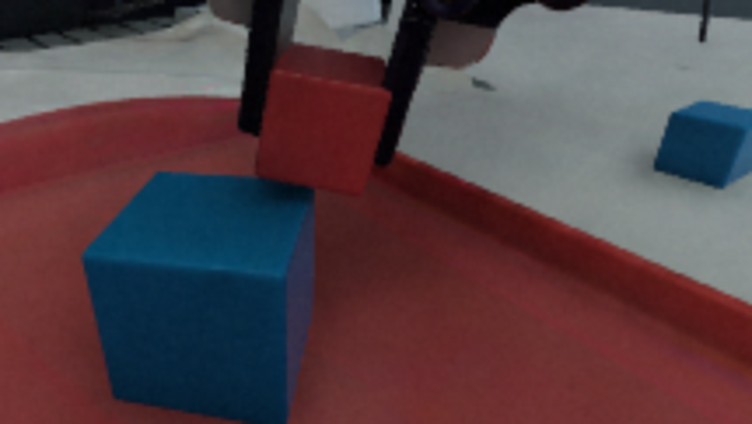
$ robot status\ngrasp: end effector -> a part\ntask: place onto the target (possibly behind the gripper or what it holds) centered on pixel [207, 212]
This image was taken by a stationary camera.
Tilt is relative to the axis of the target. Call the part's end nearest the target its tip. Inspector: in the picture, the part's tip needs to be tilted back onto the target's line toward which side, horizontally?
Right

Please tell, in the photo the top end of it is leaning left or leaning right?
right

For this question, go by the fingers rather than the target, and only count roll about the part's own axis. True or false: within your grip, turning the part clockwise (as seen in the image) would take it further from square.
False

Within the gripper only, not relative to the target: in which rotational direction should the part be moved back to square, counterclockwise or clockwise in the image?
Clockwise

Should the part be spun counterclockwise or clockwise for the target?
Clockwise

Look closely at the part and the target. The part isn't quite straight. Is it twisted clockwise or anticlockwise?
anticlockwise

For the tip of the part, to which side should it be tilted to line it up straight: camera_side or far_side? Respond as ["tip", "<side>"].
["tip", "camera_side"]

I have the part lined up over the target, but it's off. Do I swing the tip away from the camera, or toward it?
Toward the camera.

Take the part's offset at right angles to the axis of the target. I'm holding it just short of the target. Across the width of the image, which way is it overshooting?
To the right.

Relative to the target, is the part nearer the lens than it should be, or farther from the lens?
Farther

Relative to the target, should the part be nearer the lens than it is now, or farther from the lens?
Nearer

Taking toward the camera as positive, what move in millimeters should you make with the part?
17.4 mm
